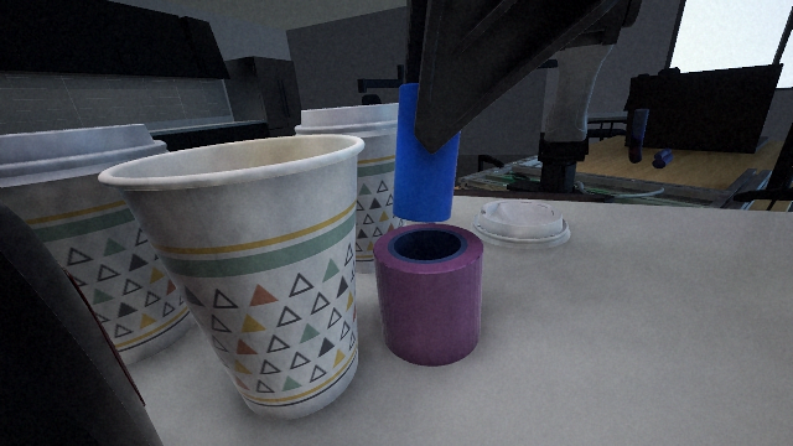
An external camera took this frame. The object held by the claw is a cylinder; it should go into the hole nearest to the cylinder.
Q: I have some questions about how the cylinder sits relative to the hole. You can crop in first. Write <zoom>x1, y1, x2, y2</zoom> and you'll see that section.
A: <zoom>340, 140, 520, 320</zoom>
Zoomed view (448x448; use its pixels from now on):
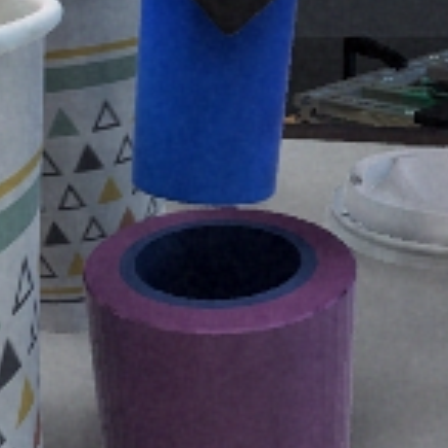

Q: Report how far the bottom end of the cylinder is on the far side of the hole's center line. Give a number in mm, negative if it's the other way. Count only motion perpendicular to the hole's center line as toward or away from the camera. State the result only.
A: -0.8

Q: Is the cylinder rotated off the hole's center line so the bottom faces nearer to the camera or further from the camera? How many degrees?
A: 6 degrees nearer

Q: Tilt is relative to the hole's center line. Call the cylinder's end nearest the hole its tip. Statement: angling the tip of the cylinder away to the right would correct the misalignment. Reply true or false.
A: true

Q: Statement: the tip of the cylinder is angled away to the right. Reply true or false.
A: false

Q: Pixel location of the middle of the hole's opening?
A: [216, 258]

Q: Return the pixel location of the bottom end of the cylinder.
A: [202, 185]

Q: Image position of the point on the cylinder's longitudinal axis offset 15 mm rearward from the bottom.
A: [209, 113]

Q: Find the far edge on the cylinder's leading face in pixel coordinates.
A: [201, 168]

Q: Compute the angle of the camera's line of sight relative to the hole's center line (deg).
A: 64

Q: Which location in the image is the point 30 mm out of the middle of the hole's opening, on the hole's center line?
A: [212, 123]

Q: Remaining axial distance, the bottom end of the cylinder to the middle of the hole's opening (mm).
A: 17.2 mm

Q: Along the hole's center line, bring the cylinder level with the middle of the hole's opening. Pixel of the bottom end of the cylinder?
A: [205, 260]

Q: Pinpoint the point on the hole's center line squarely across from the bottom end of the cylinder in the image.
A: [214, 183]
